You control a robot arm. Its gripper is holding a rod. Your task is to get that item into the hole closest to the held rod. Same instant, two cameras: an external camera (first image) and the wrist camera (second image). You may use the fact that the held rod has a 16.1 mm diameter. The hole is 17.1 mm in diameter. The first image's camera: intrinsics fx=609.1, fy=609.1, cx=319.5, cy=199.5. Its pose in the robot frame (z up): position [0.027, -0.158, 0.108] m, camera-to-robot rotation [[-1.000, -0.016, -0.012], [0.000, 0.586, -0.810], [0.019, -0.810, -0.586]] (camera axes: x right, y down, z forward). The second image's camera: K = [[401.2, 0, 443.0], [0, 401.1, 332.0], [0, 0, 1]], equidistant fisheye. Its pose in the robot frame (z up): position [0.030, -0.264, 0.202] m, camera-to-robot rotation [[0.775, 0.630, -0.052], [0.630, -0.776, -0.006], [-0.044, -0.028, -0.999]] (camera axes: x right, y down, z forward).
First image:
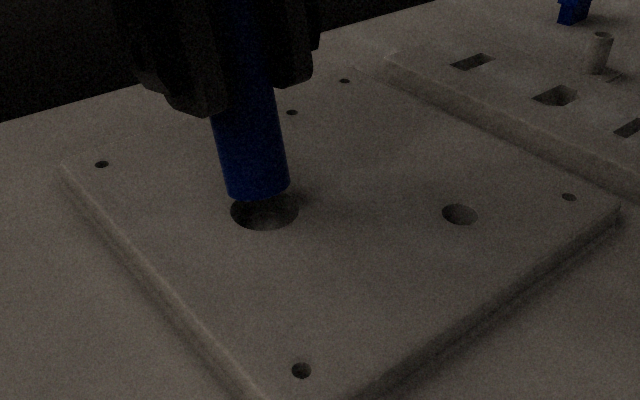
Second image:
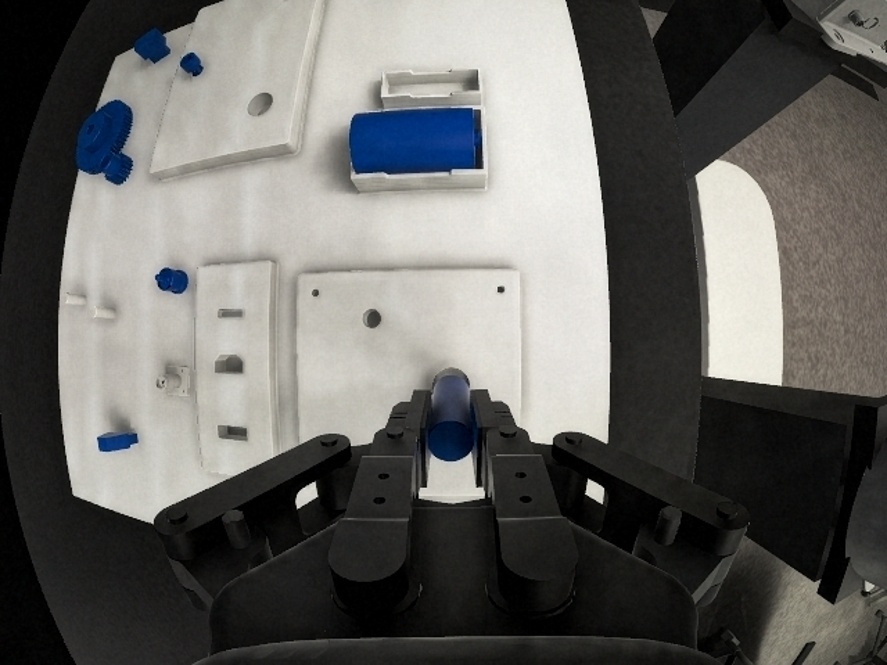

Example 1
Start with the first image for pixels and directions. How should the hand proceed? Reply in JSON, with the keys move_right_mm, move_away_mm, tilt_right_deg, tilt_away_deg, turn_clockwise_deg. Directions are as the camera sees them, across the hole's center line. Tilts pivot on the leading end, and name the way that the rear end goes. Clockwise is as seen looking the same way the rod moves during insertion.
{"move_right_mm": 1.1, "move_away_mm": -1.4, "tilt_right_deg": 9, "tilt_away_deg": -11, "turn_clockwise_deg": 0}

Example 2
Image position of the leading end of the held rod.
[259, 187]

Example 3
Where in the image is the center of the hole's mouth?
[264, 209]

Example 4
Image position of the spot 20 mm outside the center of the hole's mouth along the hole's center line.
[262, 140]

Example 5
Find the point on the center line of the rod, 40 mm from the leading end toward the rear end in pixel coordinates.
[225, 25]

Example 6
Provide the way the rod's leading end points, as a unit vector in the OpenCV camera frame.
[0.15, 0.89, 0.43]

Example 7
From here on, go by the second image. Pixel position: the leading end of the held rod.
[451, 391]

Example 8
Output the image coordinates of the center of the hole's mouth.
[451, 386]

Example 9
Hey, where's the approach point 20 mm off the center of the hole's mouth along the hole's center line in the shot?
[450, 391]

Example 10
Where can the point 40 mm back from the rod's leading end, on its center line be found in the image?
[450, 430]

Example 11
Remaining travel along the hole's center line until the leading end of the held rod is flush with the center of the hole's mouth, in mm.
5.7 mm

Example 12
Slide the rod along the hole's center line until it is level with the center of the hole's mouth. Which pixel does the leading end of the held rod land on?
[451, 389]

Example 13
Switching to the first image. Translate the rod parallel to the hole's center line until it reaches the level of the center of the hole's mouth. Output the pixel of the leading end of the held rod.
[260, 206]
